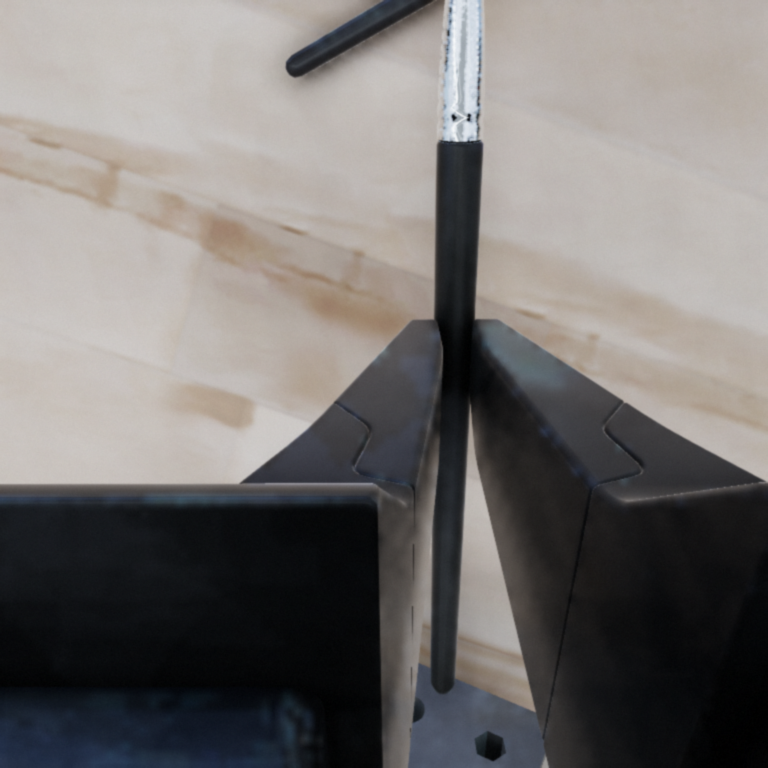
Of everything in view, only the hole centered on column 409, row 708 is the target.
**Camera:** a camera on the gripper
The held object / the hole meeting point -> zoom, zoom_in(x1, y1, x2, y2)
zoom_in(340, 550, 550, 760)
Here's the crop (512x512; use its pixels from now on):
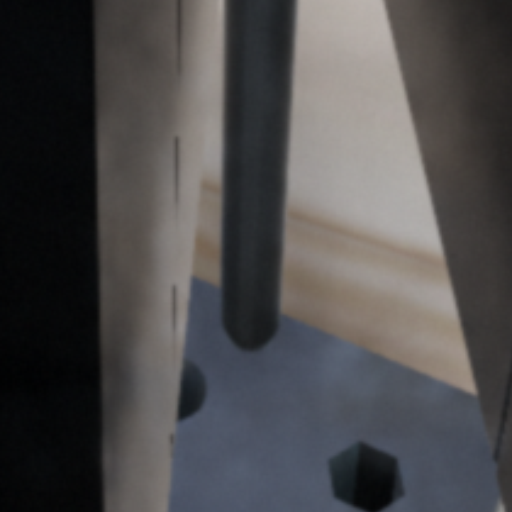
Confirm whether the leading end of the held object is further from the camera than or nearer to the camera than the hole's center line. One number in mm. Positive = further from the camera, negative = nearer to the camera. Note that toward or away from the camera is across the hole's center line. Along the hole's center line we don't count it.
-0.2
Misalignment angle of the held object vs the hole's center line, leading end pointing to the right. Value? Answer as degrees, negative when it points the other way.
1
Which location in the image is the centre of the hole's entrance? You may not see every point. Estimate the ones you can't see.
(168, 387)
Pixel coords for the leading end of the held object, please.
(249, 338)
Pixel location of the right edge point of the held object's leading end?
(276, 340)
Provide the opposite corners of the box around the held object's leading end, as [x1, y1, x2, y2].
[223, 317, 276, 361]
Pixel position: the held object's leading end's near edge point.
(249, 361)
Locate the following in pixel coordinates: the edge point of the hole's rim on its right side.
(207, 390)
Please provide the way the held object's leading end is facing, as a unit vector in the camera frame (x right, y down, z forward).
[0.02, 0.89, 0.45]
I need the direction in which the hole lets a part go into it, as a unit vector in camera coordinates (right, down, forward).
[0.00, 0.89, 0.45]
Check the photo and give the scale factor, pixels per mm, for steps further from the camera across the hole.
10.2
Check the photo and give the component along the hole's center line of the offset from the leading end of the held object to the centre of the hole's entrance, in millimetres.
6.9 mm
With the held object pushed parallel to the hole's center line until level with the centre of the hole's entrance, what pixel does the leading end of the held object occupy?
(246, 395)
